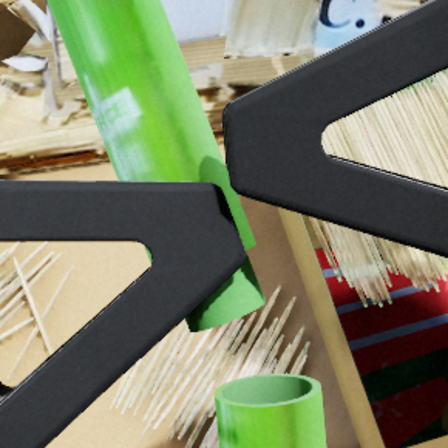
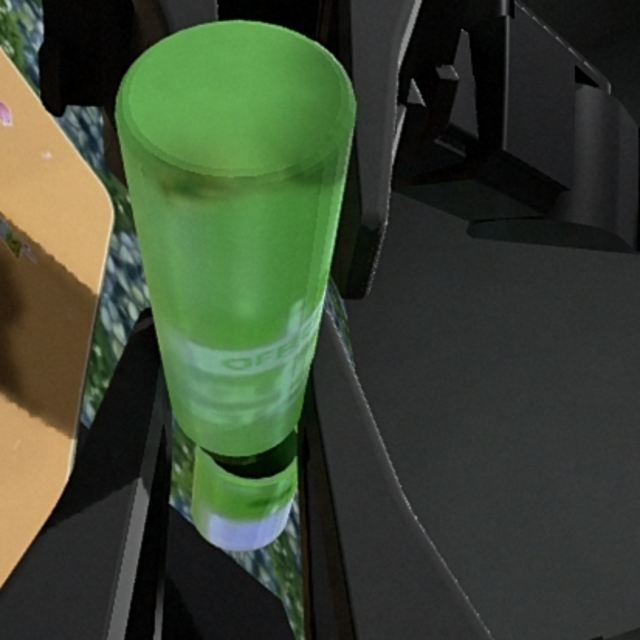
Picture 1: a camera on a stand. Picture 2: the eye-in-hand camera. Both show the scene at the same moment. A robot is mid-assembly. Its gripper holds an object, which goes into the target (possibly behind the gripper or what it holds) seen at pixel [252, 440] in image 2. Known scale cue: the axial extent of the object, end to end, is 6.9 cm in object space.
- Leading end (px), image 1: (228, 316)
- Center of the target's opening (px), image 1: (267, 389)
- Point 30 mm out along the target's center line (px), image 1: (250, 222)
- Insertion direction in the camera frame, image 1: [0.11, 0.99, 0.11]
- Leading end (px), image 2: (237, 419)
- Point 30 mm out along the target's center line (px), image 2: (273, 318)
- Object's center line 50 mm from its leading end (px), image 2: (236, 229)
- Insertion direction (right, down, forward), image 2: [-0.07, 0.77, 0.63]
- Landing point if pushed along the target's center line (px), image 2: (231, 466)
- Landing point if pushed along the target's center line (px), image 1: (235, 386)

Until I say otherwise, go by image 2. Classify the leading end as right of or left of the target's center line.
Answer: Left

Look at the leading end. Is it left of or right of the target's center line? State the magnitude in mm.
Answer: Left, 2.8 mm

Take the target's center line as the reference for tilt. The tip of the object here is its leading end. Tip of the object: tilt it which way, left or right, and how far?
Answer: 3° to the left

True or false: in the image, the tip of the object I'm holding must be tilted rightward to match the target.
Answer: False

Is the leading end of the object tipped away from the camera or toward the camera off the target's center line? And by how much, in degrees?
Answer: Away, 16°

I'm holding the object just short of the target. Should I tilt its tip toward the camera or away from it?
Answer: Toward the camera.

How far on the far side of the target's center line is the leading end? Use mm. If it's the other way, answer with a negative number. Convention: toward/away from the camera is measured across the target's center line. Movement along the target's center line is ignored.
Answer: -6.0

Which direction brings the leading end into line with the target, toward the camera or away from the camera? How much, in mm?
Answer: Away, 6.0 mm

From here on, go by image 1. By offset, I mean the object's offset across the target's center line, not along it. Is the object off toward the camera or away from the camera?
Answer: away from the camera
